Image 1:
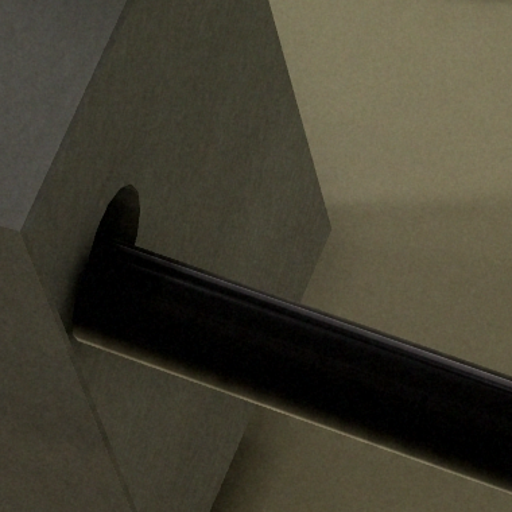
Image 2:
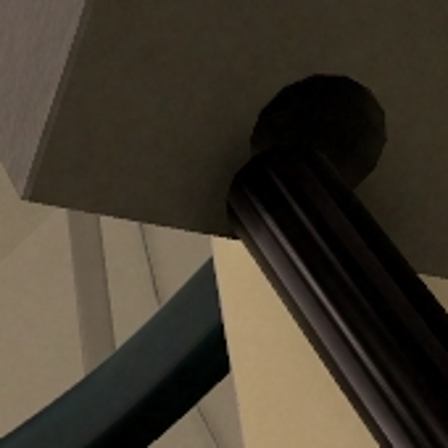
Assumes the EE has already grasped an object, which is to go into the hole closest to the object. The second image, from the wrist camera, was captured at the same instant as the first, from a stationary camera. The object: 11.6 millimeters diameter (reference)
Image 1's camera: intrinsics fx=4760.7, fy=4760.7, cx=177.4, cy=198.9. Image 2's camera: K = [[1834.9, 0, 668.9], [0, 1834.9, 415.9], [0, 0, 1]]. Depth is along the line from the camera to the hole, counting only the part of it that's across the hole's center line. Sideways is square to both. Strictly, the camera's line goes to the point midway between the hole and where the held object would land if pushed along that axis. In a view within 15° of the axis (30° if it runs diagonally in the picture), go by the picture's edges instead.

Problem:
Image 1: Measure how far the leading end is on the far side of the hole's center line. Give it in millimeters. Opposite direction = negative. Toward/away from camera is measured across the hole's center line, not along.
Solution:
-4.2
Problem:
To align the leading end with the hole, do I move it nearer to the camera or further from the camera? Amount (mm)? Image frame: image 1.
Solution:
4.2 mm further
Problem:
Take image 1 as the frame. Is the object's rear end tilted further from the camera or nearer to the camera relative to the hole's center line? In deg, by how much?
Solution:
1° further
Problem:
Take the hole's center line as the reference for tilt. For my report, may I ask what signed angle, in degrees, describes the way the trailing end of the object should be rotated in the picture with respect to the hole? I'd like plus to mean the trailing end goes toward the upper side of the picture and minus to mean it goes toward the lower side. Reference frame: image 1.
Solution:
+2°
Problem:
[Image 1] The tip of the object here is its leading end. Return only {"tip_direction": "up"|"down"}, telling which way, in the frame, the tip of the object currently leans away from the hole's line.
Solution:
{"tip_direction": "up"}
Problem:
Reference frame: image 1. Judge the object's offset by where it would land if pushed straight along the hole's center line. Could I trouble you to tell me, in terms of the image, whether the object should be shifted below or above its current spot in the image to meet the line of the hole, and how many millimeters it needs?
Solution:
Above, 5.0 mm
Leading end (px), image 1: (95, 289)
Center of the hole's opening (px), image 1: (113, 246)
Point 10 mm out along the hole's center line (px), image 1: (198, 271)
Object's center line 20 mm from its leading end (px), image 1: (266, 349)
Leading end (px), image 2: (282, 196)
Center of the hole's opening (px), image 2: (319, 140)
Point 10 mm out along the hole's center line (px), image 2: (356, 187)
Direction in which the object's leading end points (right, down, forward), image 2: [-0.50, -0.57, 0.65]
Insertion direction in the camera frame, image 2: [-0.48, -0.55, 0.69]
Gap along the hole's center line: 0.9 mm
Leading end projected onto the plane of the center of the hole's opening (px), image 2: (279, 192)
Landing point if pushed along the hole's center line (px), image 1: (88, 287)
